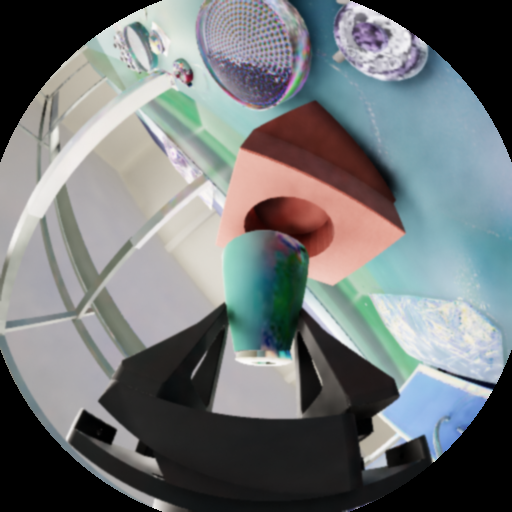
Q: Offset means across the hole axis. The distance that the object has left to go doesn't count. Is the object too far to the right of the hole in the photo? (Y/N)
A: N

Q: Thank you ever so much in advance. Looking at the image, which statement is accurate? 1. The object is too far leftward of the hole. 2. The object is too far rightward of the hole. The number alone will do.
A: 1

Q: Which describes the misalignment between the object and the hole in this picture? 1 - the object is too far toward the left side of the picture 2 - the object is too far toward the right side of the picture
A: 1

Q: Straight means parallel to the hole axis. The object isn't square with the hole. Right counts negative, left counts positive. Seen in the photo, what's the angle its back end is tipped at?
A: -8°

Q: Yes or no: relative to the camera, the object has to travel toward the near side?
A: Yes

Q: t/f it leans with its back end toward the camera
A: true
